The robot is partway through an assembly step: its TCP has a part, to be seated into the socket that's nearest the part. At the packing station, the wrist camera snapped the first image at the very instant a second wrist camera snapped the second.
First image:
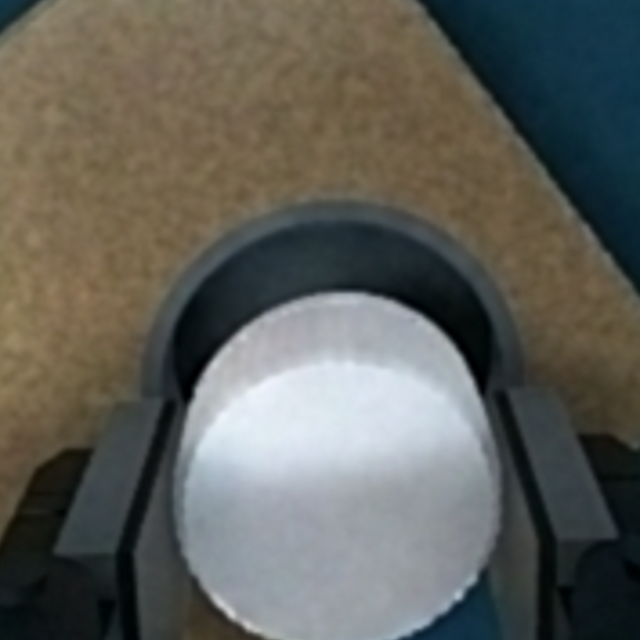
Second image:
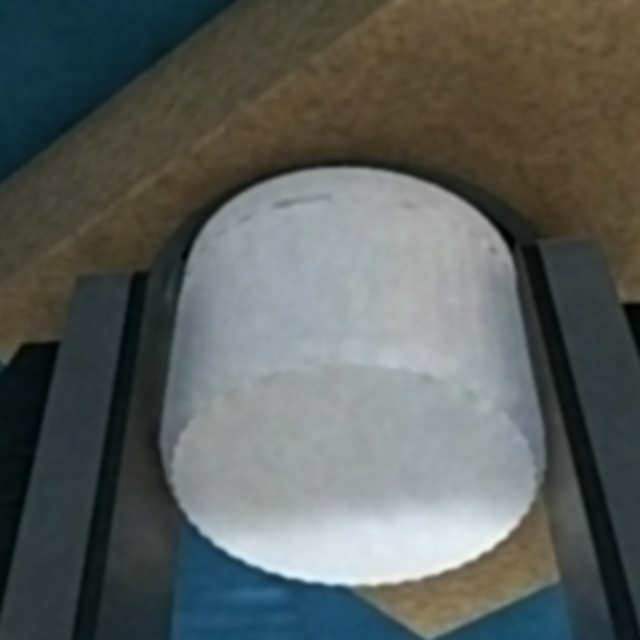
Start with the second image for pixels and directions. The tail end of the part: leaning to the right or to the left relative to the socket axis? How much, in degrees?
Left, 1°
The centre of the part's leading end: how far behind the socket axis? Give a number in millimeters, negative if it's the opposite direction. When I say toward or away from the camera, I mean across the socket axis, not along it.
-5.0
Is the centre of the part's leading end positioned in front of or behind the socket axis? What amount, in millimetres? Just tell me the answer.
In front, 5.0 mm
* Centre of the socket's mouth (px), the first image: (332, 385)
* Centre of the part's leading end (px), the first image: (334, 431)
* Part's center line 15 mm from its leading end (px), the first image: (336, 486)
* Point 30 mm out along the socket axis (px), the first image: (331, 500)
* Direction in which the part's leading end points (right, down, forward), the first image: [-0.02, -0.24, 0.97]
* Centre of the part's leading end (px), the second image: (346, 289)
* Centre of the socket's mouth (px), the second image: (351, 318)
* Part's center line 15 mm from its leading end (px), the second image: (352, 426)
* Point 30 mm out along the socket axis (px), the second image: (370, 627)
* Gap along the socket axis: 0.8 mm
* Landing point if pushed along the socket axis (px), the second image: (346, 282)
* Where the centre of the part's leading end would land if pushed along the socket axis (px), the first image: (334, 429)
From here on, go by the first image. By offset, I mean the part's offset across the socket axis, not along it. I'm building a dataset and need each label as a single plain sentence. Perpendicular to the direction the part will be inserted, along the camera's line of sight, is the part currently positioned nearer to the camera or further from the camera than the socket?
It is positioned further from the camera.
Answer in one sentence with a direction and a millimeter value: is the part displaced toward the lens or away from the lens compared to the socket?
It is displaced 5.1 mm away from the lens.
